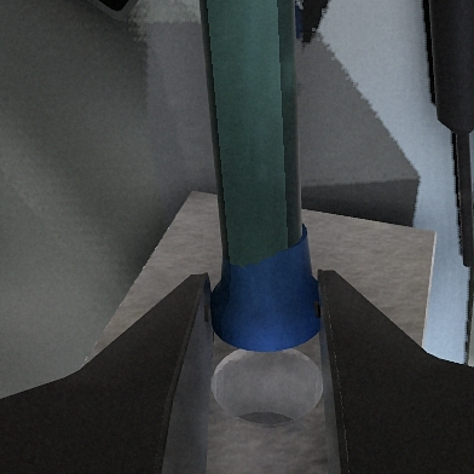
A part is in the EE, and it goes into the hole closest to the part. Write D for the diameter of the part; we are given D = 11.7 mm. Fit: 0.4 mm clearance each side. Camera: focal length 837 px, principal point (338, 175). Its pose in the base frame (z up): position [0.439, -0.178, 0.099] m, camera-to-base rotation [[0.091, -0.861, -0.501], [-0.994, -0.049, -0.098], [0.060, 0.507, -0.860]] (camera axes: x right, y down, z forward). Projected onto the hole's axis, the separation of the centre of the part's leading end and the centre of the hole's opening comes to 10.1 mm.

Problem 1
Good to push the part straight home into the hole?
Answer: Not yet. Swing the part's tail end 5 degrees right, pivoting on its leading end. Move the part 1.6 mm away from the camera. Then slide it straight in.
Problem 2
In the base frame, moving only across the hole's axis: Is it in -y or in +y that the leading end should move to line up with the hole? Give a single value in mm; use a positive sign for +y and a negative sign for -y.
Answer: -0.4
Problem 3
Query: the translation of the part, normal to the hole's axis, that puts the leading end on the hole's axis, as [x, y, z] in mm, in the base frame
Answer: [0.0, -0.4, -1.6]
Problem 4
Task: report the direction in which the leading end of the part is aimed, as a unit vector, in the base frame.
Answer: [-1.00, -0.09, 0.02]
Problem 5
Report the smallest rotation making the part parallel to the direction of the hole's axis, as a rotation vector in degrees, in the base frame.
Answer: [0, -1, -5]
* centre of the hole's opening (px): (267, 382)
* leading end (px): (268, 321)
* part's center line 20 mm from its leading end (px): (258, 150)
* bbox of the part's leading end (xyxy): [212, 286, 324, 360]
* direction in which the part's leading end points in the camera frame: [0.00, 0.87, 0.49]
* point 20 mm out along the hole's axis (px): (277, 233)
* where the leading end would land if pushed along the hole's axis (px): (263, 392)
